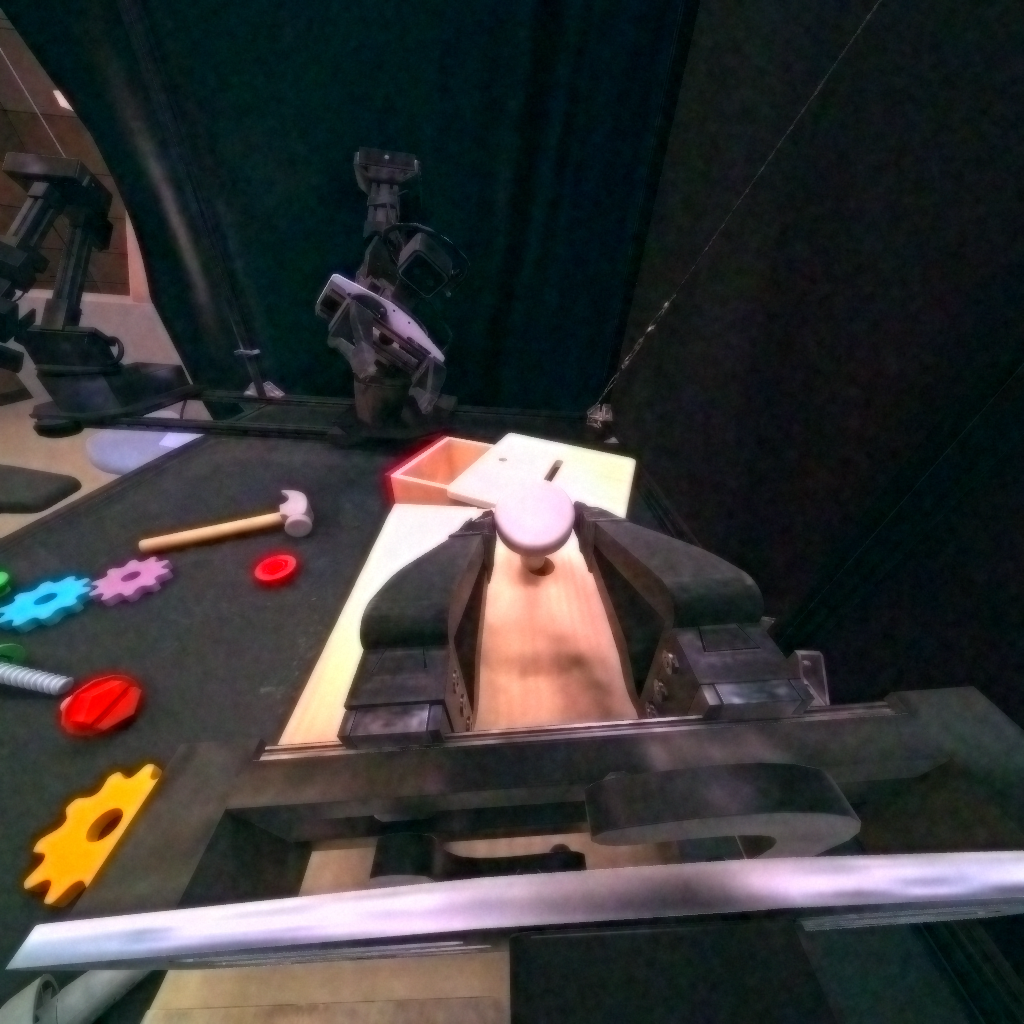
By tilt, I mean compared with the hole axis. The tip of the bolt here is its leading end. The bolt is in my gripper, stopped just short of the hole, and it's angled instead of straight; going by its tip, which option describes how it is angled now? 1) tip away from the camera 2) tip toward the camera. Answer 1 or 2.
1

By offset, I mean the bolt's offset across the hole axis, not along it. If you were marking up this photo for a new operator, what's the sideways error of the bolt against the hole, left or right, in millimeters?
Left, 5.0 mm
